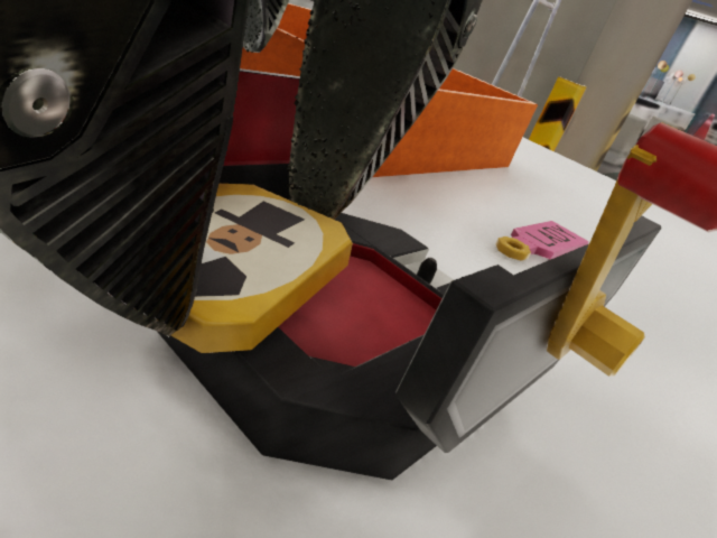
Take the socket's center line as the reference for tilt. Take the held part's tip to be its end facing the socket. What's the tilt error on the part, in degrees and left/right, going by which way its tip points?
6.3° right
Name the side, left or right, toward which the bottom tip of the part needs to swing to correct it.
left
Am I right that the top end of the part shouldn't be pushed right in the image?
No
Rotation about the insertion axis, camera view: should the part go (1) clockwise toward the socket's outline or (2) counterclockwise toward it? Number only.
1
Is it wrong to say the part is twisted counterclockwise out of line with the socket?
No
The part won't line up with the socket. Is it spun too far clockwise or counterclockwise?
It's spun 17.0° too far counterclockwise.
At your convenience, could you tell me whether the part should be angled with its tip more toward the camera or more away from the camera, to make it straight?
Toward
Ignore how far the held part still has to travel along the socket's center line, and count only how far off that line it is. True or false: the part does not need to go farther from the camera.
False
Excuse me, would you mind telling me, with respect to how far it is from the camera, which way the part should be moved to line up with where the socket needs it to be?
Farther from the camera
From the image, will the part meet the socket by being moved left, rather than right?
No
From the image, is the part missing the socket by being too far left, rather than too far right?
Yes
